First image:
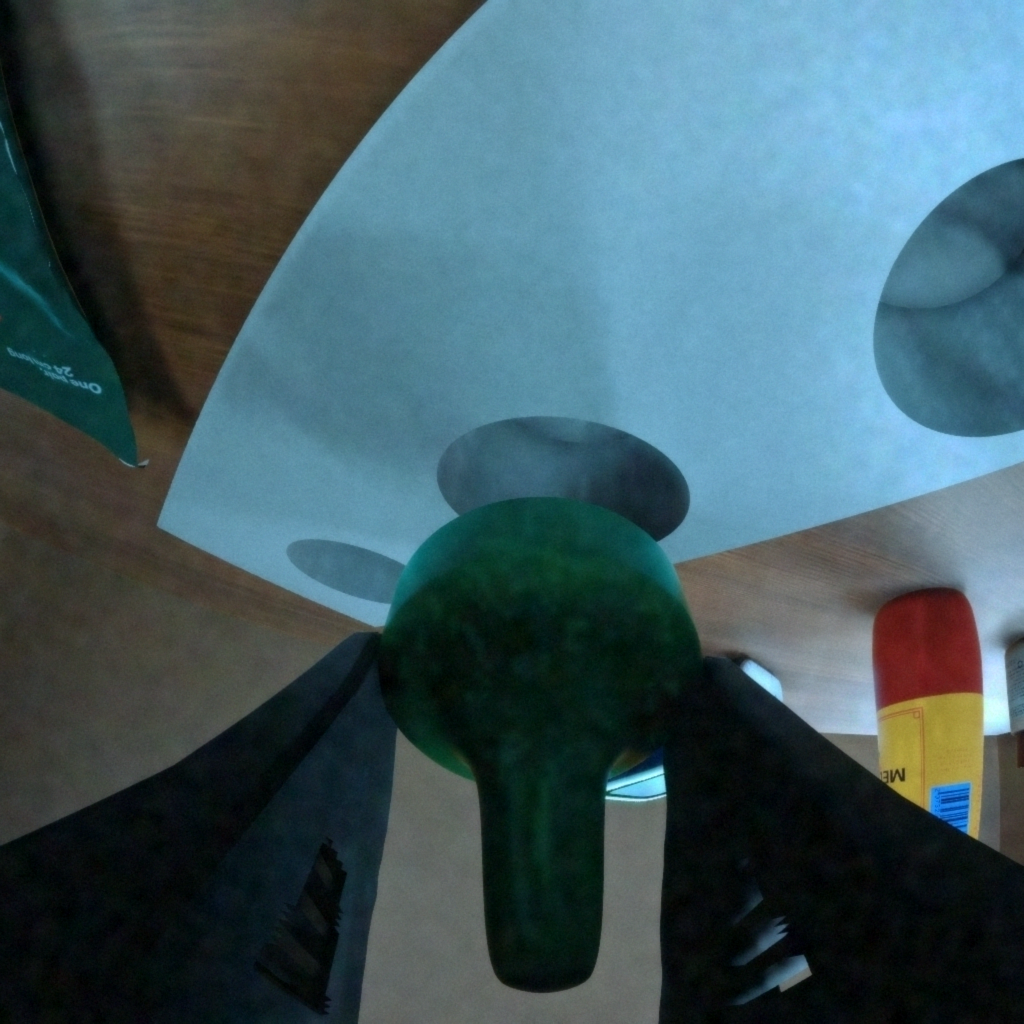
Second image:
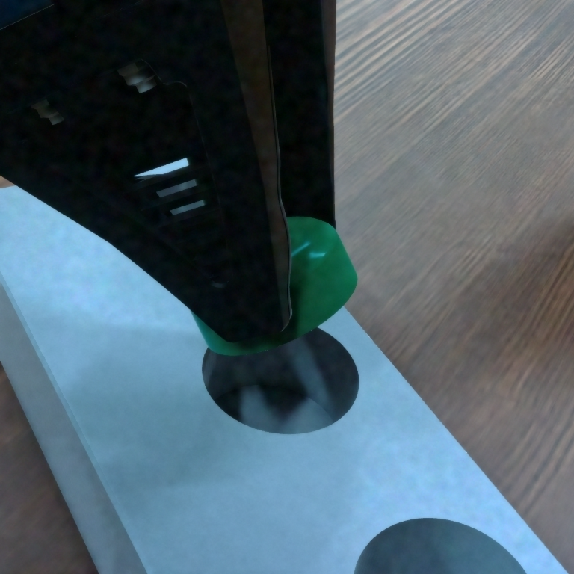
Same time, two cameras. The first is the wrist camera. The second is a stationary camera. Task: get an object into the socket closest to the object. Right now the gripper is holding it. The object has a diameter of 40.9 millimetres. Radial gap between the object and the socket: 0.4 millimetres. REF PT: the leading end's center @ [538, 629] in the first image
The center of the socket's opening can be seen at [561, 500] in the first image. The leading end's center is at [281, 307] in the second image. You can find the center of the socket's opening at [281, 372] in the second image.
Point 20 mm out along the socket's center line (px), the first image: [545, 615]
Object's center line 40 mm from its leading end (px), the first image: [541, 909]
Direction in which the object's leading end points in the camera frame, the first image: [0.03, -0.44, 0.90]
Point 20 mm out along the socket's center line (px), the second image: [291, 317]
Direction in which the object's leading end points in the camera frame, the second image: [0.40, 0.83, 0.39]
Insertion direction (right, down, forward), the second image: [-0.13, 0.74, 0.66]
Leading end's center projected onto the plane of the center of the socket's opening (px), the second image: [270, 370]
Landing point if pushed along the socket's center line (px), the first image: [559, 490]
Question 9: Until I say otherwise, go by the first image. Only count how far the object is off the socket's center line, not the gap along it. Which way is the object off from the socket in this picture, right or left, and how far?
Left, 1 mm
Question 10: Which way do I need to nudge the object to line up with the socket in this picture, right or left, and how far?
Right, 1 mm
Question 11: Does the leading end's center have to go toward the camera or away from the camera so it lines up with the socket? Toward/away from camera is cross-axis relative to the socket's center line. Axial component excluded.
Away
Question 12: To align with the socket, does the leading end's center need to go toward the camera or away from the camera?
Away
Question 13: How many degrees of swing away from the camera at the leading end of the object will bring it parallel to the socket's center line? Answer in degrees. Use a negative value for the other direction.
-34.3
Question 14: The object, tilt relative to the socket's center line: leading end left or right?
Left
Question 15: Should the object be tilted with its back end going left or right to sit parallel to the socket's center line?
Left
